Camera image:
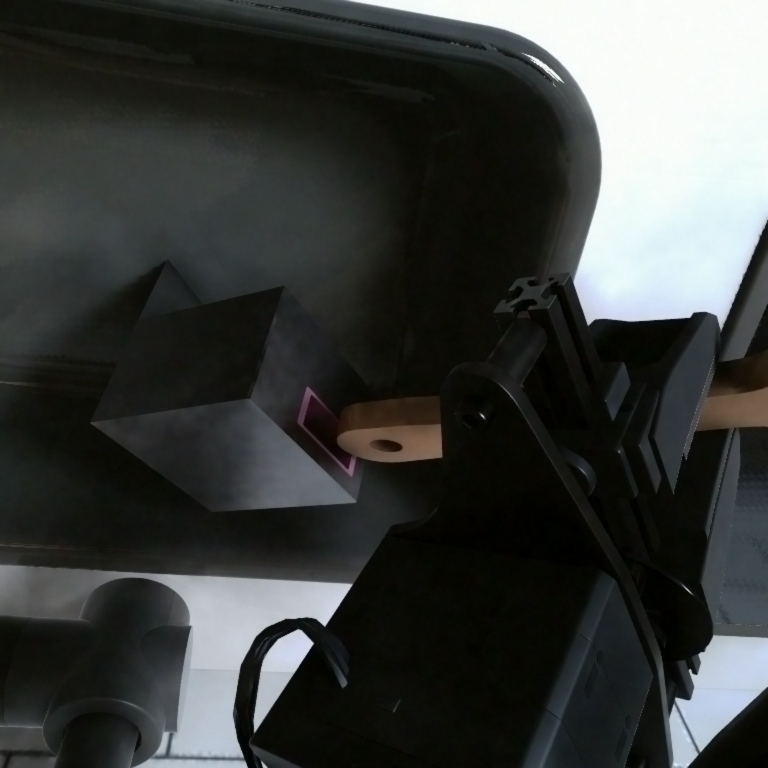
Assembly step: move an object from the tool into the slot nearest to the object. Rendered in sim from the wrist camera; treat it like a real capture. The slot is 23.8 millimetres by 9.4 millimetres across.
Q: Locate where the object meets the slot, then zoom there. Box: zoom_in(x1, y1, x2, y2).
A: zoom_in(240, 340, 450, 550)
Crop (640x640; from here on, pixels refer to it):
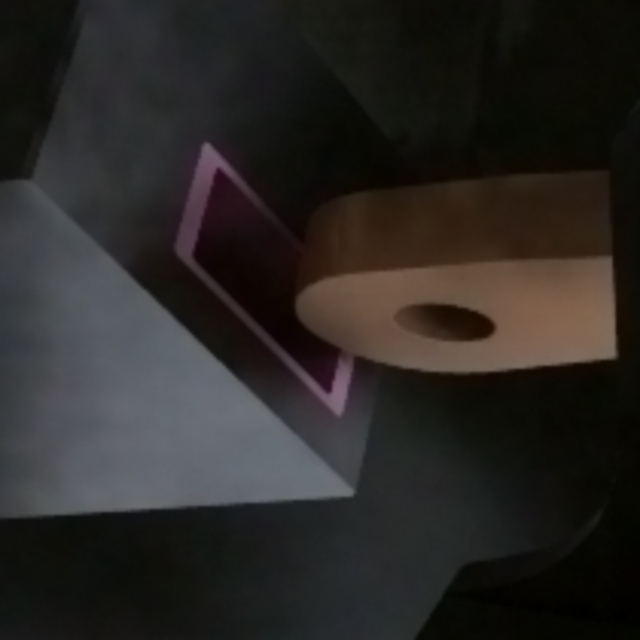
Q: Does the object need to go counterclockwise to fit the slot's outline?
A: No
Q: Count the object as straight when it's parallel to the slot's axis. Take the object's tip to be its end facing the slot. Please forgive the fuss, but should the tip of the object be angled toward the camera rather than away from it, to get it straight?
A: Yes
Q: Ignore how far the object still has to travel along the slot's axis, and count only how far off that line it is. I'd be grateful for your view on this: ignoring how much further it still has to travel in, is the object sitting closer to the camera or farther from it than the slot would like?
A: farther
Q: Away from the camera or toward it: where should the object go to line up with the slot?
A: Toward it
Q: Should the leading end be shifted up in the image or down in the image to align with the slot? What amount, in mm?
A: 2 mm up
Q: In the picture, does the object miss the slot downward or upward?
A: It misses downward in the picture.
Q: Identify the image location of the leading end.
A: x=322, y=296
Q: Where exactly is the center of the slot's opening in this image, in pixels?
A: x=275, y=284
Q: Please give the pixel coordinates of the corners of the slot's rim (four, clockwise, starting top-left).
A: x=217, y=164, x=350, y=307, x=330, y=396, x=191, y=257
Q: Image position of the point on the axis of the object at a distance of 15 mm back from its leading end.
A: x=465, y=280
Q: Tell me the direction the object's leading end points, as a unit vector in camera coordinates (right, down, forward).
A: [-0.84, 0.13, 0.52]
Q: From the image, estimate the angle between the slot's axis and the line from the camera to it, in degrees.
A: 58
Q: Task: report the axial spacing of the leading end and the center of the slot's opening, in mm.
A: 2
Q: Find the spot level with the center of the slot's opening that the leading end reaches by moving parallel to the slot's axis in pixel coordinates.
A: x=306, y=298
